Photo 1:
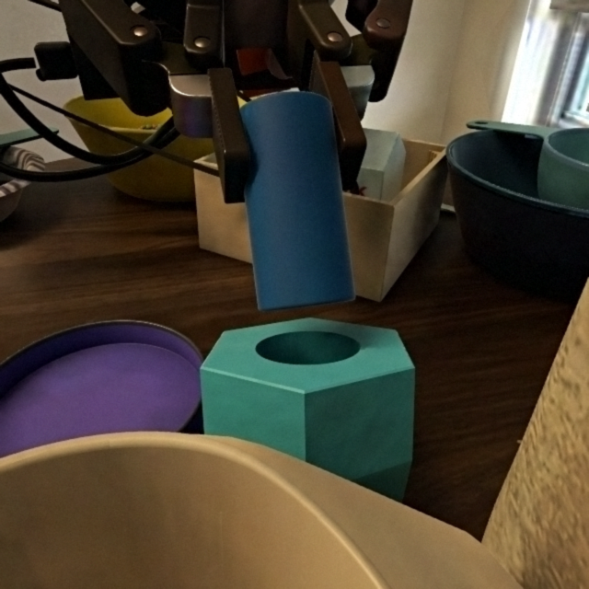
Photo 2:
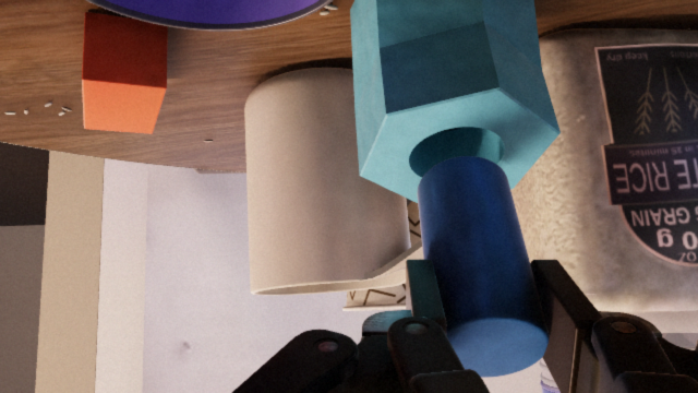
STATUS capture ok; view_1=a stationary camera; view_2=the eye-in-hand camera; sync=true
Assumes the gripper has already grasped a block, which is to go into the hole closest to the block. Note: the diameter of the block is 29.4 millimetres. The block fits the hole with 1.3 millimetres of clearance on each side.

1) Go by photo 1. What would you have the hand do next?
Tilt the block's back end 6° right and 13° to the near side, pivoting on its leading end. Then slide it straight in.
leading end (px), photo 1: (307, 305)
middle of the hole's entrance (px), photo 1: (307, 346)
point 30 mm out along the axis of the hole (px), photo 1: (305, 248)
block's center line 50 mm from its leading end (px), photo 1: (286, 141)
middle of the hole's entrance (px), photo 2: (456, 156)
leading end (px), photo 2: (462, 188)
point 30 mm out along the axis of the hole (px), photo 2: (470, 235)
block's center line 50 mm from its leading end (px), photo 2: (485, 319)
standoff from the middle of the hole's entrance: 13 mm
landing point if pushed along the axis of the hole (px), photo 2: (456, 156)
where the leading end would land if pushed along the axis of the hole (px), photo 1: (307, 346)
